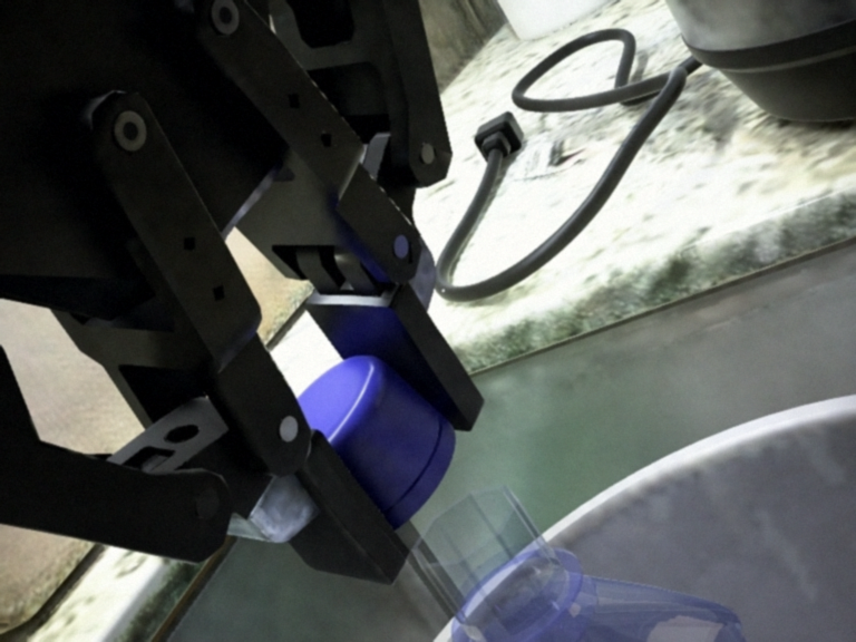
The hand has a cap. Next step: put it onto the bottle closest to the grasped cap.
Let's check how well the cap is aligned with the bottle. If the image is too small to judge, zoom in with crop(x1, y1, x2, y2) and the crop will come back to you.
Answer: crop(200, 222, 620, 642)
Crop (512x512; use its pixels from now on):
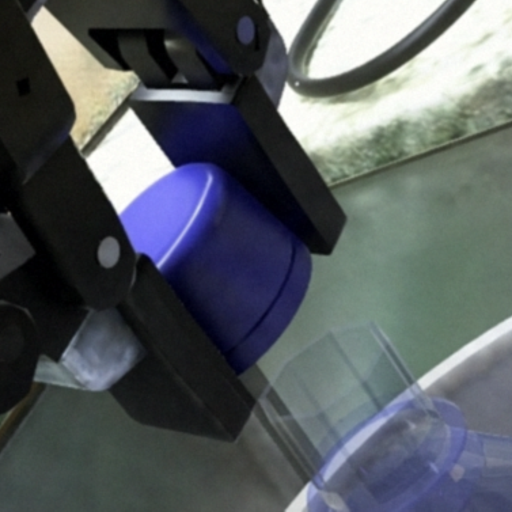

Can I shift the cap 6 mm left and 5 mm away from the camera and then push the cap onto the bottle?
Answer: No. That move goes the wrong way. Swing the cap's top 11° right and 5° away from the camera, pivoting on its leading end. Shift the cap 6 mm right and 5 mm away from the camera. Then push it straight on.

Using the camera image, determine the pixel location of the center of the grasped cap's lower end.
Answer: [238, 314]

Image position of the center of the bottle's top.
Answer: [323, 370]

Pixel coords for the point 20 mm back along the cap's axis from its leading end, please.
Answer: [154, 238]

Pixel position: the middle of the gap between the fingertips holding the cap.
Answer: [243, 319]

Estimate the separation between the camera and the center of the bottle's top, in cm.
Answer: 25.4 cm

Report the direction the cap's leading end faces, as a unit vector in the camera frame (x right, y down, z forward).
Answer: [0.65, 0.66, 0.38]

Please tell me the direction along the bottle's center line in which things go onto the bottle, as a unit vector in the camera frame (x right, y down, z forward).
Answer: [0.52, 0.80, 0.30]

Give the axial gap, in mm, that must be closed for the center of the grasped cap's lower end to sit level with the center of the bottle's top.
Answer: 20 mm

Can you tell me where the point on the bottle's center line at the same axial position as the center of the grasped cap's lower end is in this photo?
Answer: [262, 282]

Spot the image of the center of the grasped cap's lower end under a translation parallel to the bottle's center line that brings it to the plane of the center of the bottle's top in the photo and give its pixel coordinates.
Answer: [300, 404]
